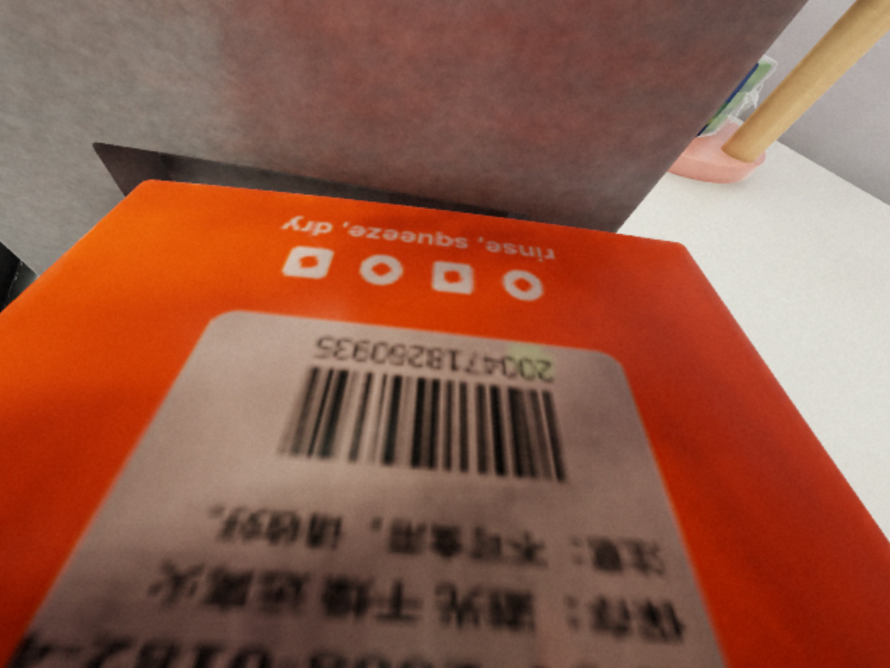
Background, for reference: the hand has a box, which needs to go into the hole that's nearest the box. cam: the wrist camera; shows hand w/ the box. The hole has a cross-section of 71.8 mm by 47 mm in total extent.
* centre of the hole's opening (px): (331, 278)
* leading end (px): (411, 314)
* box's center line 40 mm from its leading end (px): (389, 604)
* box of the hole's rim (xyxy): [88, 137, 539, 353]
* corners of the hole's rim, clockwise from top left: (88, 137), (539, 216), (462, 353), (200, 318)
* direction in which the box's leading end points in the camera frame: [0.06, -0.78, 0.62]
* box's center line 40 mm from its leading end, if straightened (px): (389, 603)
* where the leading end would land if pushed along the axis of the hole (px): (415, 267)

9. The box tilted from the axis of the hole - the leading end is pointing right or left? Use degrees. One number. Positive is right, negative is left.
0

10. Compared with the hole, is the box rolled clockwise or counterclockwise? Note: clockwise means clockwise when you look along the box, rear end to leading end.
counterclockwise

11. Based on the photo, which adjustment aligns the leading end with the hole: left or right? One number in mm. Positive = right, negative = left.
-16.8

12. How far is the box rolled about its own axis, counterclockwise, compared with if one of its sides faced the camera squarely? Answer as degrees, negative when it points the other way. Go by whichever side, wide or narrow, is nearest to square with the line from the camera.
-4

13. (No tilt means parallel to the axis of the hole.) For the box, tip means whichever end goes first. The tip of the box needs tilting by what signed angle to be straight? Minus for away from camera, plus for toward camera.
+2°

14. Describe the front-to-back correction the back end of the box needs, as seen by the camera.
Leaning away from the camera

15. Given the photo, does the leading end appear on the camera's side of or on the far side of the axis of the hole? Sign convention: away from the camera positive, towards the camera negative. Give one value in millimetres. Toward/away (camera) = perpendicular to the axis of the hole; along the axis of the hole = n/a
-8.3

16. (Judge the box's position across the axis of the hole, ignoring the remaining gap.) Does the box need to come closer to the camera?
No.
